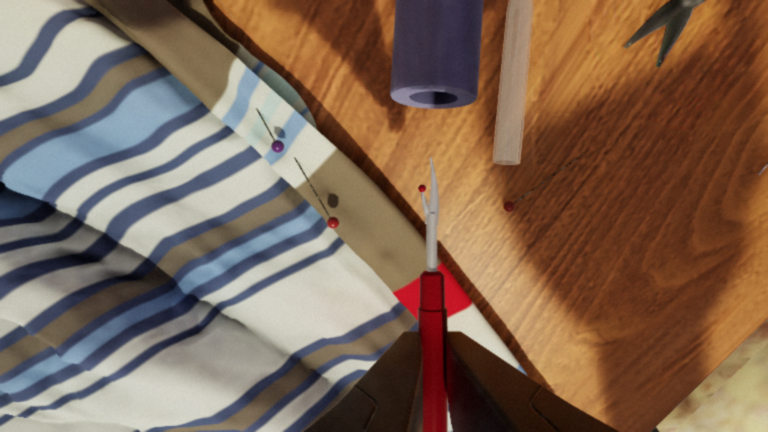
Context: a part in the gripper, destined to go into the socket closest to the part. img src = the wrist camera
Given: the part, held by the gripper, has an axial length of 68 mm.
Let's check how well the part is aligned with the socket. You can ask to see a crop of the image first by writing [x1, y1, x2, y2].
[250, 60, 490, 300]
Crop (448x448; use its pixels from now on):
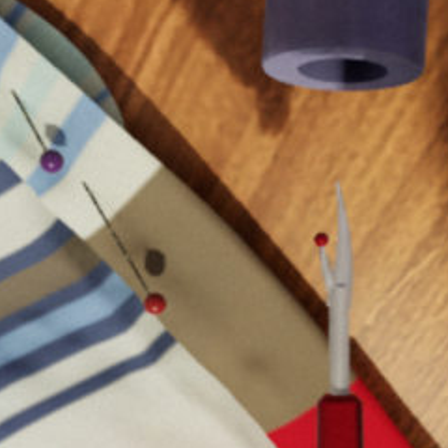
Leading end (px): (338, 181)
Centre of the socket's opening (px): (342, 71)
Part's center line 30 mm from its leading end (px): (341, 412)
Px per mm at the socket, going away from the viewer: 2.1
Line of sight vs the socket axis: 74.8°
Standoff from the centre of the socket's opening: 14.4 mm
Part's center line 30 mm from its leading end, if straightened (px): (324, 412)
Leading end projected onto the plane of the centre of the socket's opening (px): (345, 69)
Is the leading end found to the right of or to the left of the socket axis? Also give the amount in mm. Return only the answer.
Right, 0.5 mm
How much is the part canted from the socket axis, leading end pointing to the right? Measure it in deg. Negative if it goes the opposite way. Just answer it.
-4.1
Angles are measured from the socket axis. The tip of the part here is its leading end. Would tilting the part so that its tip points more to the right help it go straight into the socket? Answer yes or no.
yes
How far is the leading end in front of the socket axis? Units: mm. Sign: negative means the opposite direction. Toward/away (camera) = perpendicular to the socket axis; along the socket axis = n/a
0.9
